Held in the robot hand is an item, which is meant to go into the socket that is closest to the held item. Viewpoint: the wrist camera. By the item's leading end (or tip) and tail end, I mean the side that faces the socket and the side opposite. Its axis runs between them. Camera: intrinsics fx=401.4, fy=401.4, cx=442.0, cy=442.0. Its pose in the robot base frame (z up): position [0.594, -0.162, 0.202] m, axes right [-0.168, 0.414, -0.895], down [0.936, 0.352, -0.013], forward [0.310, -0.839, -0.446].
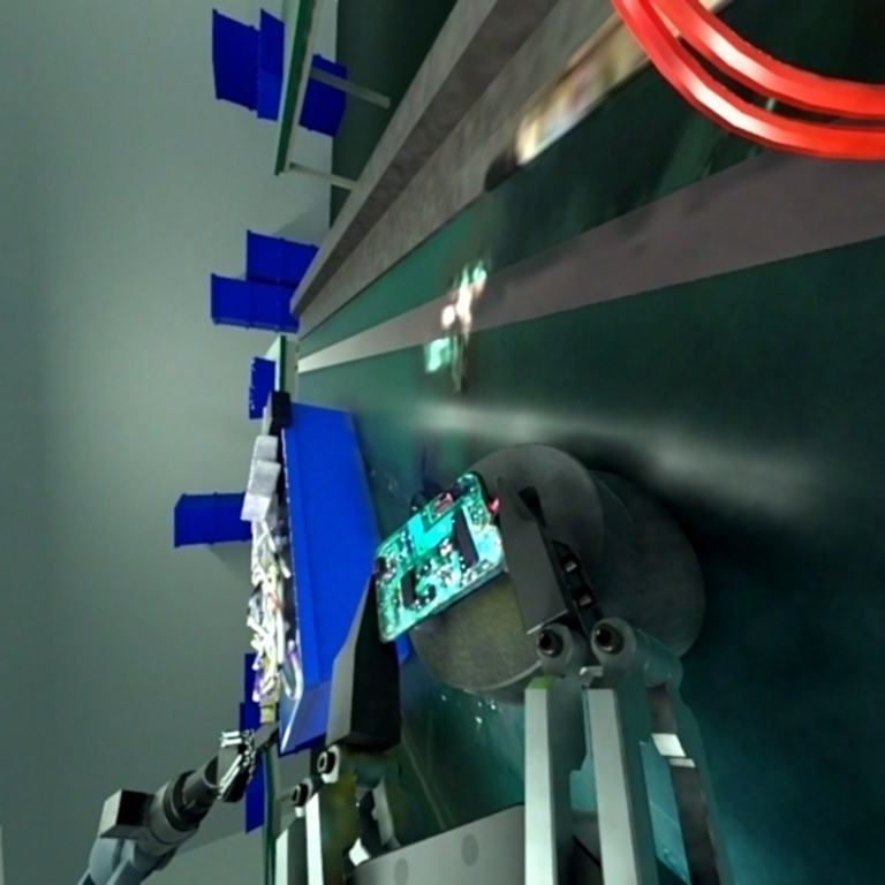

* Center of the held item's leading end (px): (467, 571)
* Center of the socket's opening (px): (486, 547)
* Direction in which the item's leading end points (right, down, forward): [0.69, 0.45, 0.57]
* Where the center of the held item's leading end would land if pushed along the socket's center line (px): (475, 576)
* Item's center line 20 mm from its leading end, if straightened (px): (431, 552)

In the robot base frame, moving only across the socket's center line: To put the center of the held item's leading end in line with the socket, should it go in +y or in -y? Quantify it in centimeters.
-y, 0.51 cm

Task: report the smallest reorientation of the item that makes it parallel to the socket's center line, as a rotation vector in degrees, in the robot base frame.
[6, -2, 3]

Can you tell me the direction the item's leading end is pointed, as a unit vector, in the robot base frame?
[0.48, -0.03, -0.88]

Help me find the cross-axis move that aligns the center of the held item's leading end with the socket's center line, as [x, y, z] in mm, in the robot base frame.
[-9.3, -5.1, -6.1]

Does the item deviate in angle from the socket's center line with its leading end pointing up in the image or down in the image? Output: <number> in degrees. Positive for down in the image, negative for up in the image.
-4

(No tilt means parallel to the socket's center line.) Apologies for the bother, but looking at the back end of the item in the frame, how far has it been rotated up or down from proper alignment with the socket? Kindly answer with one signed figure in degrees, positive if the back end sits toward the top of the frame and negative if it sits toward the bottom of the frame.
-4°

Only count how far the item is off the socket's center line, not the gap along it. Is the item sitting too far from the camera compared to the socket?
No

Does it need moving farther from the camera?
Yes.

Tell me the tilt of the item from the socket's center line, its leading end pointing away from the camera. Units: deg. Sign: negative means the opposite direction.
6
